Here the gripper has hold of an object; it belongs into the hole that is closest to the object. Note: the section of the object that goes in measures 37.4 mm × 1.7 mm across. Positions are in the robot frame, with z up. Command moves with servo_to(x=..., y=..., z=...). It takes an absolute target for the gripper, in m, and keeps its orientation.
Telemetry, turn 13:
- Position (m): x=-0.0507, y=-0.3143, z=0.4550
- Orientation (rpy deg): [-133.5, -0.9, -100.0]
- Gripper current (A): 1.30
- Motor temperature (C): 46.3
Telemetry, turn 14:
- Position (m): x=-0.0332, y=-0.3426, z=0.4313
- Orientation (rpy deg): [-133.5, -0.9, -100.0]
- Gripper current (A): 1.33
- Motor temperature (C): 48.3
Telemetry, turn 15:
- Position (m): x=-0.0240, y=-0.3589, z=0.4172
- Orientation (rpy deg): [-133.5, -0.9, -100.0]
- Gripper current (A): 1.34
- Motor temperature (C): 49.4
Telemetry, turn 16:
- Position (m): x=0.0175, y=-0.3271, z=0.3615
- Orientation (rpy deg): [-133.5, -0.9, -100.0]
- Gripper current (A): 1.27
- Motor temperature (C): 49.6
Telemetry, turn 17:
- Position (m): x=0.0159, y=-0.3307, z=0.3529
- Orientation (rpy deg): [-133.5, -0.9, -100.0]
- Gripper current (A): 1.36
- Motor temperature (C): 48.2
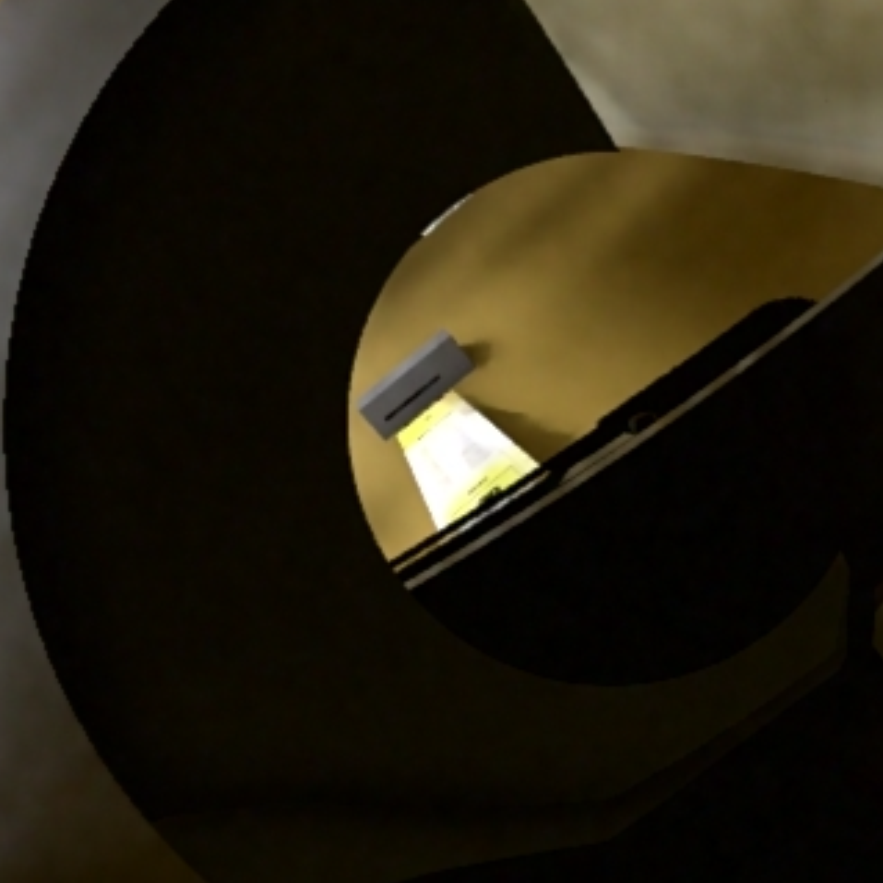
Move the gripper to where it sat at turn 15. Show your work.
Now at x=0.0159, y=-0.3307, z=0.3529
Move by x=-0.0399, y=-0.0282, z=0.0643
x: 0.0159 - 0.0399 = -0.0240
y: -0.3307 - 0.0282 = -0.3589
z: 0.3529 + 0.0643 = 0.4172
So: servo_to(x=-0.0240, y=-0.3589, z=0.4172)
